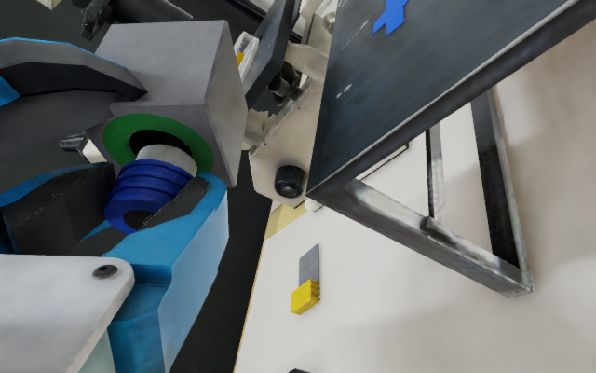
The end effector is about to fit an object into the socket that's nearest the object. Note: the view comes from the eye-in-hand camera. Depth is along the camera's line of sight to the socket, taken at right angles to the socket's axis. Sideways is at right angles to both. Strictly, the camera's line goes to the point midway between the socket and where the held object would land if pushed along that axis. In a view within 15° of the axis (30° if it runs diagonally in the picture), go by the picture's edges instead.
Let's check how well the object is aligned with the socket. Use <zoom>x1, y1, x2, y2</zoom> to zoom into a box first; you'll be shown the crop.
<zoom>70, 80, 240, 250</zoom>
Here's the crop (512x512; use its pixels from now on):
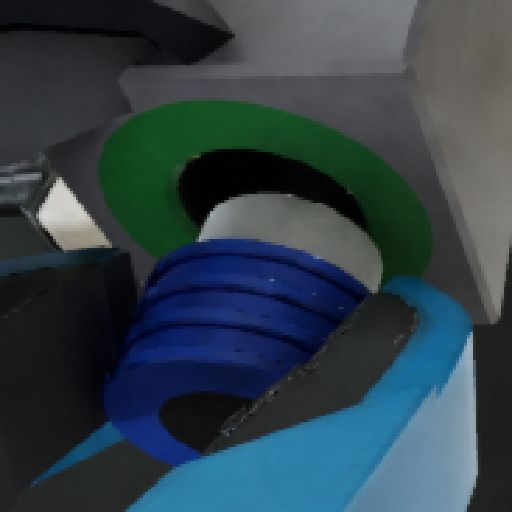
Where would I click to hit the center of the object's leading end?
(296, 248)
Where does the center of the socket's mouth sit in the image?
(270, 218)
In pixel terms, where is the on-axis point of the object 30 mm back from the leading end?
(251, 384)
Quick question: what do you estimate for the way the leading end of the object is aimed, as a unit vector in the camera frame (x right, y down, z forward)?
[0.05, -0.81, 0.59]
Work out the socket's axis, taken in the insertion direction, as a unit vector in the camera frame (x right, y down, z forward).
[0.02, -0.82, 0.58]
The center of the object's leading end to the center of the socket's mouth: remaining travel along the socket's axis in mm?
1.3 mm
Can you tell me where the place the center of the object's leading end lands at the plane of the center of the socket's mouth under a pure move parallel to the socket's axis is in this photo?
(297, 243)
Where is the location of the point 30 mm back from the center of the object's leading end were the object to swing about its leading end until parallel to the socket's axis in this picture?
(256, 386)
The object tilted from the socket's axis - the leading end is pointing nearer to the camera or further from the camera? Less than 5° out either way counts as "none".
none
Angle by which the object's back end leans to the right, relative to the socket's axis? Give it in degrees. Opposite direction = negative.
-2
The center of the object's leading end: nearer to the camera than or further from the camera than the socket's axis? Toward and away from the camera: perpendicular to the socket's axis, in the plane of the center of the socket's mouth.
Further
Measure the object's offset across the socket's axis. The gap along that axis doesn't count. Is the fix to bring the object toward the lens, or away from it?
Toward the lens, 5.0 mm.
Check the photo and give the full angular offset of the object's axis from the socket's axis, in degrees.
2°
